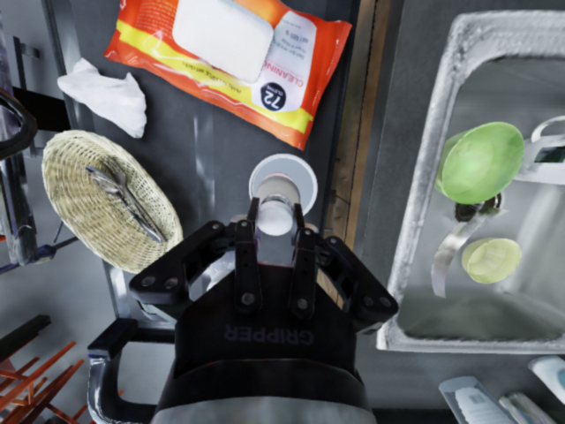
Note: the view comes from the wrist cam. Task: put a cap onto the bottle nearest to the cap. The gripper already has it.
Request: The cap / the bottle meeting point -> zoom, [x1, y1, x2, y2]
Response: [220, 150, 320, 250]
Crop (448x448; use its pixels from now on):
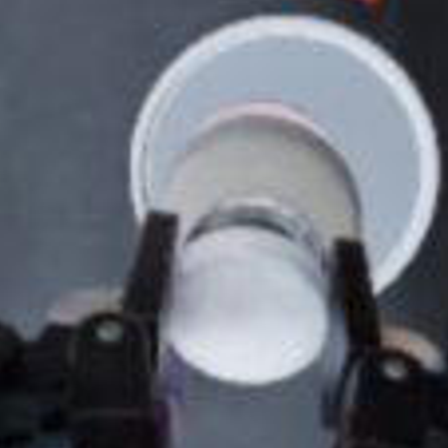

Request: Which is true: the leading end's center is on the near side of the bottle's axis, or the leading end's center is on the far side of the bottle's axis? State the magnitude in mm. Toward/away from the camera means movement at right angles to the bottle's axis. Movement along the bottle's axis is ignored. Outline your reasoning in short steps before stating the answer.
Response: Leading end at x=248, y=295, bottle at x=252, y=277
Gap along the axis ≈ 14.3 mm
Pushed straight on, it lands at x=250, y=276
Its miss has a component of 0.8 px to the near side
Scale that way ≈ 4.22 px/mm
Offset = 0.8 / 4.22 = 0.2 mm
So: 0.2 mm to the near side

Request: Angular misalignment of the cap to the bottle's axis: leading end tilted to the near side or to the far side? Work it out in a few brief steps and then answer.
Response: If it were straight, the cap would be seen about 18° from end-on
It's seen about 41° from end-on
Its tail end leans 41 - 18 = 23° to the far side, so its leading end points to the near side
So: near side
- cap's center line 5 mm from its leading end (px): x=246, y=311
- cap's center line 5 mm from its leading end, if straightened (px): x=247, y=302
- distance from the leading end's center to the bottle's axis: 0.5 mm
